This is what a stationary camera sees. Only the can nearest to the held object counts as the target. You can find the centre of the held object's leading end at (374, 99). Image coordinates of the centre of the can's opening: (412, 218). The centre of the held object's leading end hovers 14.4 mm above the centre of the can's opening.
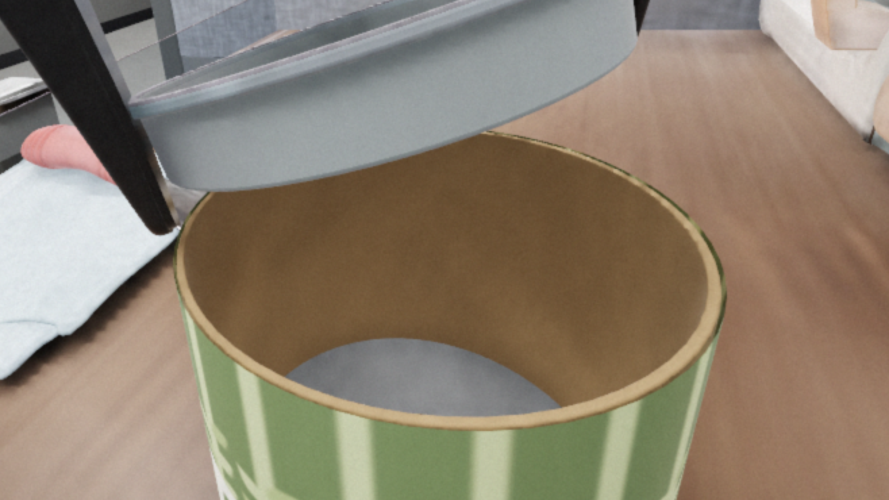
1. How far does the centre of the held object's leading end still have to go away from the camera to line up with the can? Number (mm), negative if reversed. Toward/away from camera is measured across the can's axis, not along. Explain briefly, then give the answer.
Lower end at (374, 99), can at (412, 218)
Gap along the axis ≈ 14.4 mm
Pushed straight in, it lands at (379, 193)
Its miss has a component of 25.0 px farther from the camera
Scale that way ≈ 3.71 px/mm
Offset = 25.0 / 3.71 = 6.7 mm
So: -6.7

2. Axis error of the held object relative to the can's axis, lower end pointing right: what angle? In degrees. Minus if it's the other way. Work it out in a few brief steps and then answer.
Lower end at (374, 99)
10 mm back along its center line: (352, 27)
If it were straight, that would be at (371, 25)
The difference has a component of 19.0 px left
At about 7.91 px/mm, that's 19.0 / 7.91 = 2.4 mm
Its upper end leans asin(2.4 / 10) = 14° that way, so its lower end points right
So: 14

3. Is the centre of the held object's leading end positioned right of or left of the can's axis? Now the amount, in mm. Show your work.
Lower end at (374, 99), can at (412, 218)
Gap along the axis ≈ 14.4 mm
Pushed straight in, it lands at (379, 193)
Its miss has a component of 32.4 px left
Scale that way ≈ 7.51 px/mm
Offset = 32.4 / 7.51 = 4.3 mm
So: 4.3 mm left

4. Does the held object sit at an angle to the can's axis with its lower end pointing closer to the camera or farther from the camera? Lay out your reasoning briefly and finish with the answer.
If it were straight, the held object would be seen about 70° from end-on
It's seen about 79° from end-on
Its upper end leans 79 - 70 = 9° farther from the camera, so its lower end points closer to the camera
So: closer

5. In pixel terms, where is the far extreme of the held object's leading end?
(383, 66)

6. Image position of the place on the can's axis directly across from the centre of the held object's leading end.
(410, 116)

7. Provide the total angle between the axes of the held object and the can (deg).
16
